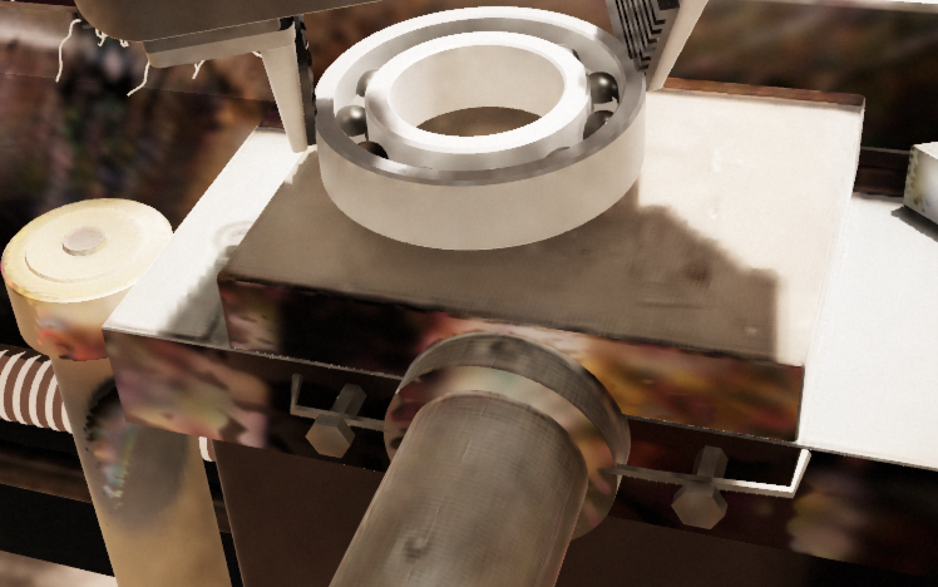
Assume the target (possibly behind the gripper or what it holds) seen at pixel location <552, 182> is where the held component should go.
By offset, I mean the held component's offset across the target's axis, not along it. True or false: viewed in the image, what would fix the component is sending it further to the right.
True
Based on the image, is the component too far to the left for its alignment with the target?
Yes
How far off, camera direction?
5.7 mm too far from the camera.
